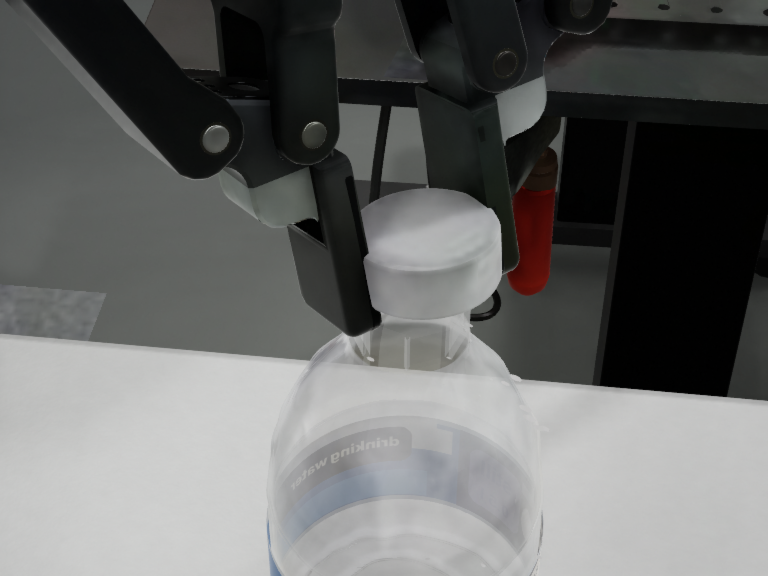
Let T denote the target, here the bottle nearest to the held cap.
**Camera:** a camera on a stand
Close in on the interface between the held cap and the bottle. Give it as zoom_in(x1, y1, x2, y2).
zoom_in(310, 130, 560, 380)
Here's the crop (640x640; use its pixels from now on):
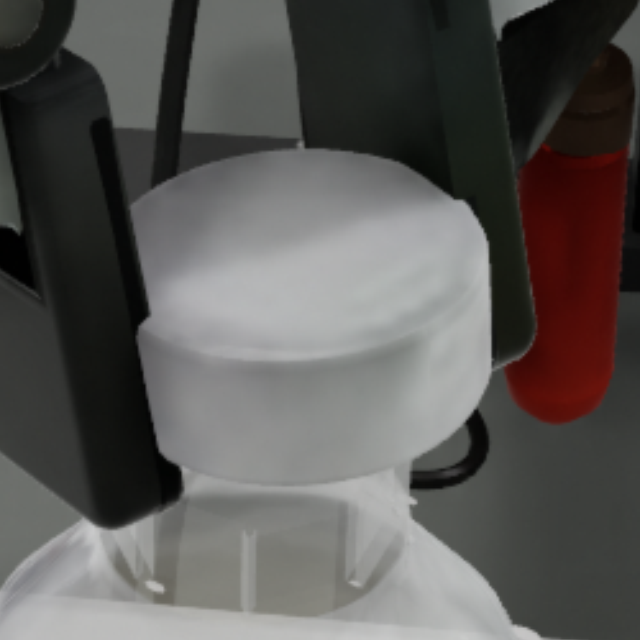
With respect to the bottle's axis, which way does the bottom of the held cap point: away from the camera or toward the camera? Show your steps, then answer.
If it were straight, the held cap would be seen about 49° from end-on
It's seen about 55° from end-on
Its back end leans 55 - 49 = 6° away from the camera, so its bottom points toward the camera
Answer: toward
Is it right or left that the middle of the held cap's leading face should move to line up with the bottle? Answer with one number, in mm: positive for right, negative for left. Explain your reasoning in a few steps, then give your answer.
Bottom at (299, 377), bottle at (251, 430)
Gap along the axis ≈ 3.4 mm
Pushed straight on, it lands at (298, 409)
Its miss has a component of 46.4 px right
Scale that way ≈ 12.92 px/mm
Offset = 46.4 / 12.92 = 3.6 mm
Answer: -3.6
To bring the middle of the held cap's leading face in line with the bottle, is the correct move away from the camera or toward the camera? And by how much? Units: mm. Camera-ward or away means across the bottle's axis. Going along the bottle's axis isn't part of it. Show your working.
Bottom at (299, 377), bottle at (251, 430)
Gap along the axis ≈ 3.4 mm
Pushed straight on, it lands at (298, 409)
Its miss has a component of 22.1 px away from the camera
Scale that way ≈ 8.57 px/mm
Offset = 22.1 / 8.57 = 2.6 mm
Answer: toward, 2.6 mm
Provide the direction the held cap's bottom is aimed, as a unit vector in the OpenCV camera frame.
[0.07, 0.81, 0.58]
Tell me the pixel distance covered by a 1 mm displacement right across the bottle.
13.0
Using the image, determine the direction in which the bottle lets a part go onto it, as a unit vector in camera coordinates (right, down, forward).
[0.00, 0.75, 0.66]
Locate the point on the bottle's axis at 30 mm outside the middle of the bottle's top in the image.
(257, 119)
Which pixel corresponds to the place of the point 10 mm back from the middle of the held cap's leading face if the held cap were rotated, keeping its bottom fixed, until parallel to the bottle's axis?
(302, 276)
